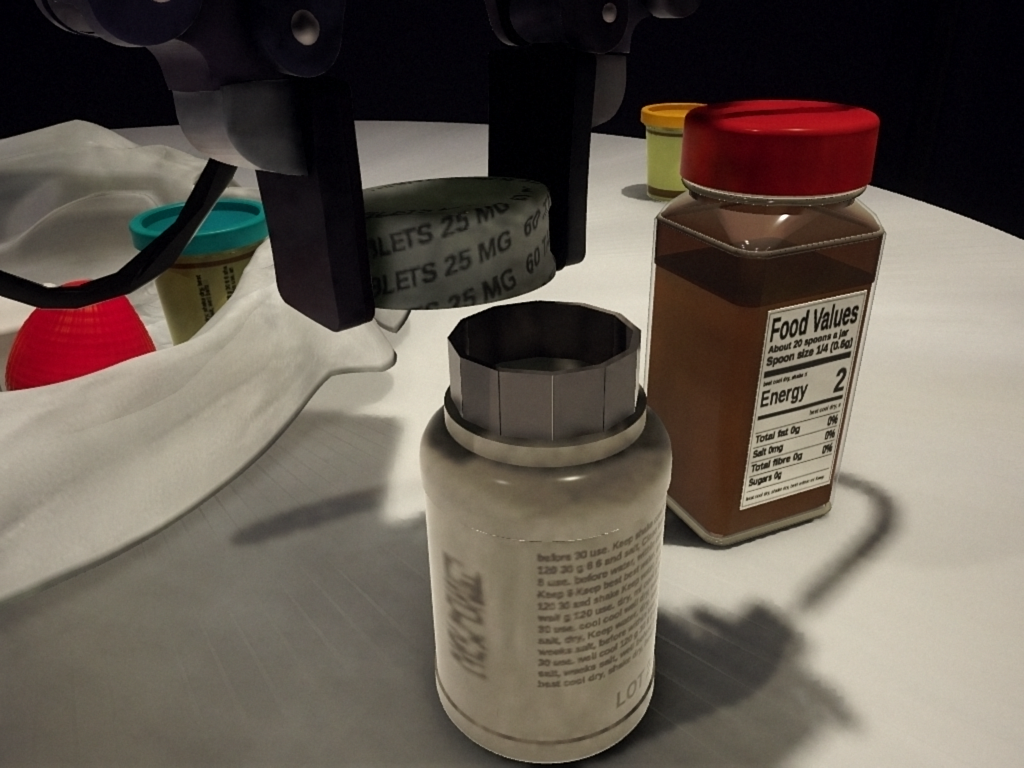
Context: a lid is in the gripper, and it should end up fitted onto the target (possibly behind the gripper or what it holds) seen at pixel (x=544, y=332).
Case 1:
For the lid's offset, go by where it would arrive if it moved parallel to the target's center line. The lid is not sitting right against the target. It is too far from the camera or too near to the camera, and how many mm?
Too far from the camera, by 10 mm.
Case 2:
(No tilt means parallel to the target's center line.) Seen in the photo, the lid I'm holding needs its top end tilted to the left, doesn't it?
No
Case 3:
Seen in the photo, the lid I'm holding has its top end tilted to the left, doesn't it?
Yes
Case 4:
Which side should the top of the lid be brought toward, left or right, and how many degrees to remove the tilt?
Right, 3°
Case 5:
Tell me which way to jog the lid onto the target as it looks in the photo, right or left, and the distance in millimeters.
Right, 17 millimeters
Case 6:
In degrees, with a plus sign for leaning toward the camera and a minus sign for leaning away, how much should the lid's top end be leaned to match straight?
+5°
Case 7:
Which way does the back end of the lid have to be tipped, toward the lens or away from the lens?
Toward the lens
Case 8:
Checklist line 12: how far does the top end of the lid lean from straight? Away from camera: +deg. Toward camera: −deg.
5°
